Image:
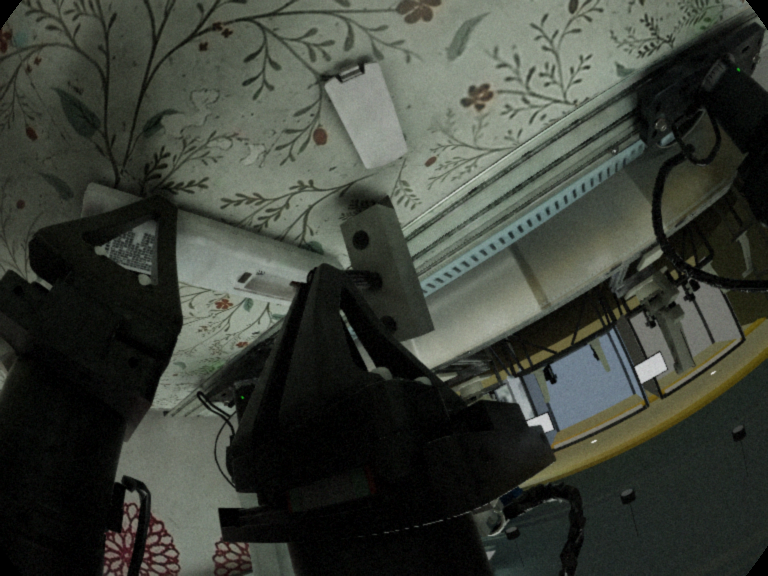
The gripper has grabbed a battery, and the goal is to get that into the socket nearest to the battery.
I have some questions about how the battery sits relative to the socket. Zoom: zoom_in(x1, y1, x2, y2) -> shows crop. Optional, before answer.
zoom_in(310, 220, 410, 320)
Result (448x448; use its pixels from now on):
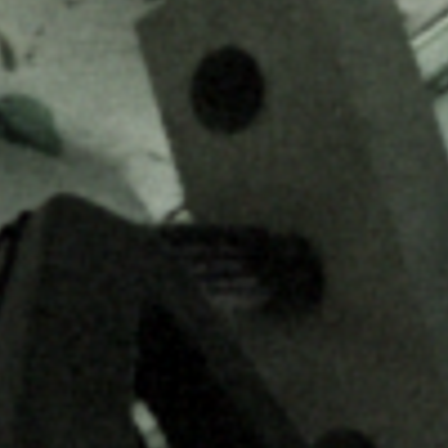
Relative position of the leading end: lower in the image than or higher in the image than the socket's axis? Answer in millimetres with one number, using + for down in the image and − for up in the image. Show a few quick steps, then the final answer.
Leading end at (250, 264), socket at (284, 278)
Gap along the axis ≈ 2.7 mm
Pushed straight in, it lands at (262, 264)
Its miss has a component of 15.8 px up in the image
Scale that way ≈ 8.09 px/mm
Offset = 15.8 / 8.09 = 2.0 mm
=> -2.0
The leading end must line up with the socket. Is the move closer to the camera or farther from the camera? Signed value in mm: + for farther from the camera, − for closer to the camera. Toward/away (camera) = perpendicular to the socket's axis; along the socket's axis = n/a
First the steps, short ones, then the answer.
Leading end at (250, 264), socket at (284, 278)
Gap along the axis ≈ 2.7 mm
Pushed straight in, it lands at (262, 264)
Its miss has a component of 21.6 px farther from the camera
Scale that way ≈ 6.73 px/mm
Offset = 21.6 / 6.73 = 3.2 mm
=> -3.2
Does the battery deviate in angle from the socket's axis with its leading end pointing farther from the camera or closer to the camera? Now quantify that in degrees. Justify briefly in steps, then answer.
If it were straight, the battery would be seen about 35° from end-on
It's seen about 31° from end-on
Its back end leans 35 - 31 = 4° closer to the camera, so its leading end points farther from the camera
=> Farther, 4°
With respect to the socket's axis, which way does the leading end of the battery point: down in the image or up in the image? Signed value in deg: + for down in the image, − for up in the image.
0
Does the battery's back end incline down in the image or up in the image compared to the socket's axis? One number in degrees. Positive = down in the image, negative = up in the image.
0
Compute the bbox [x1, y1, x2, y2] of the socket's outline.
[246, 232, 324, 325]
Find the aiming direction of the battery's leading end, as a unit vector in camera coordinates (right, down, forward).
[0.47, -0.04, 0.88]
